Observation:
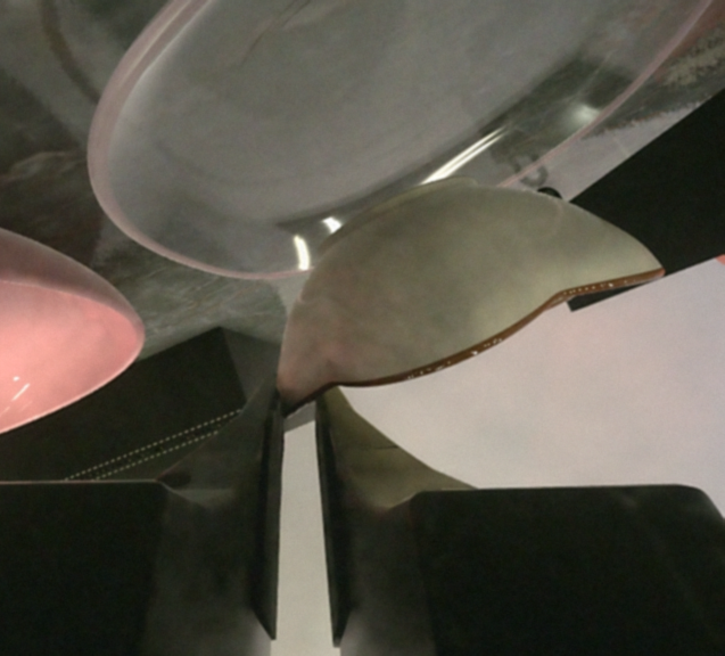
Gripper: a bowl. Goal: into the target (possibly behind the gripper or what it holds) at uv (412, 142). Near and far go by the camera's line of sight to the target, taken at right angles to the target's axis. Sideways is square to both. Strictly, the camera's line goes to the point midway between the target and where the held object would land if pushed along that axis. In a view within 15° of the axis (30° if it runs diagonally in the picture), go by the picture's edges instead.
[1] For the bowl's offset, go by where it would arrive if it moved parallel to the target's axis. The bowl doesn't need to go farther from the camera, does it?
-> No, it doesn't.
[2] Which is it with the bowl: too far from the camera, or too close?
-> Too far from the camera, 20.8 mm.
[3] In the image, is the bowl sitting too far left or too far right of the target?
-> Left
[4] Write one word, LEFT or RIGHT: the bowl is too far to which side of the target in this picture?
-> LEFT
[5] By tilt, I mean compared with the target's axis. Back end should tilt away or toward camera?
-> toward
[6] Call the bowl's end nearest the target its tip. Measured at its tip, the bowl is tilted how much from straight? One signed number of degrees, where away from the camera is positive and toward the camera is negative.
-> -4°
